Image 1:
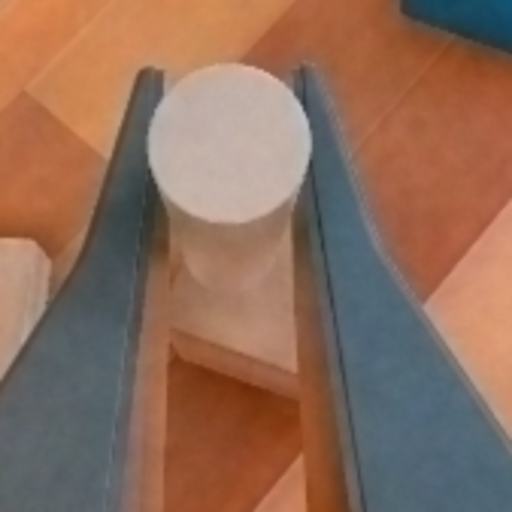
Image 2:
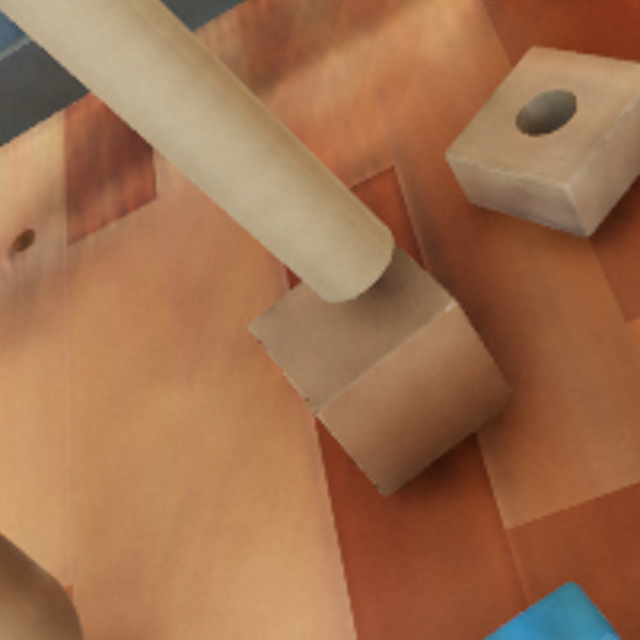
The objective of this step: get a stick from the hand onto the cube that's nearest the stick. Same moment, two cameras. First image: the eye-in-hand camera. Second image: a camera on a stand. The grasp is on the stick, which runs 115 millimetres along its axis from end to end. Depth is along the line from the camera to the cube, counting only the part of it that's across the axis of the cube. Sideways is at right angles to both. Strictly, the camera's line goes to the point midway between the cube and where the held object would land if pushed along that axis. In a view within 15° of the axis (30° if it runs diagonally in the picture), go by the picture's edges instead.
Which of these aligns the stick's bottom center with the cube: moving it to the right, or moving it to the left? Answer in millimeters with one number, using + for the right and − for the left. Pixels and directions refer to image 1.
4
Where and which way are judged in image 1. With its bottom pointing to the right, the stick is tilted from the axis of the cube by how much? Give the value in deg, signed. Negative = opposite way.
-2
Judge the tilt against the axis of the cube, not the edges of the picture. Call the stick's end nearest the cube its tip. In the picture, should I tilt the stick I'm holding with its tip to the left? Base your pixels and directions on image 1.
No
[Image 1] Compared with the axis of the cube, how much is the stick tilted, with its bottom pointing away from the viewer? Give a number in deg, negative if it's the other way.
11
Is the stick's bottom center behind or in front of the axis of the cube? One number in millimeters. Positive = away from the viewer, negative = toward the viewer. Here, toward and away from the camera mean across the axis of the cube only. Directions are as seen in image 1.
4
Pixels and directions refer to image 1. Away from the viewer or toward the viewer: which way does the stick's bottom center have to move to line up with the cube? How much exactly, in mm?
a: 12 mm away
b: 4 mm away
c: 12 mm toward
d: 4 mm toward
d
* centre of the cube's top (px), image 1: (266, 273)
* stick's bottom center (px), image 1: (230, 247)
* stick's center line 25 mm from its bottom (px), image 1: (228, 230)
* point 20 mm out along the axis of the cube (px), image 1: (256, 242)
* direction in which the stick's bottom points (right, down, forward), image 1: [-0.04, 0.27, 0.96]
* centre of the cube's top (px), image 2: (345, 313)
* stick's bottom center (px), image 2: (355, 264)
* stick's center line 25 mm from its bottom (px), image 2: (261, 172)
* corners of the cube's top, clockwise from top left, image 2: (245, 324), (373, 220), (458, 300), (315, 414)
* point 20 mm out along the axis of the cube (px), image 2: (292, 240)
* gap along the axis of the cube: 8 mm
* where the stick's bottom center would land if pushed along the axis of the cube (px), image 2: (374, 292)
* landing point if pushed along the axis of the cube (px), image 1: (235, 259)
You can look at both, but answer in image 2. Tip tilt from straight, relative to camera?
6° toward the camera.
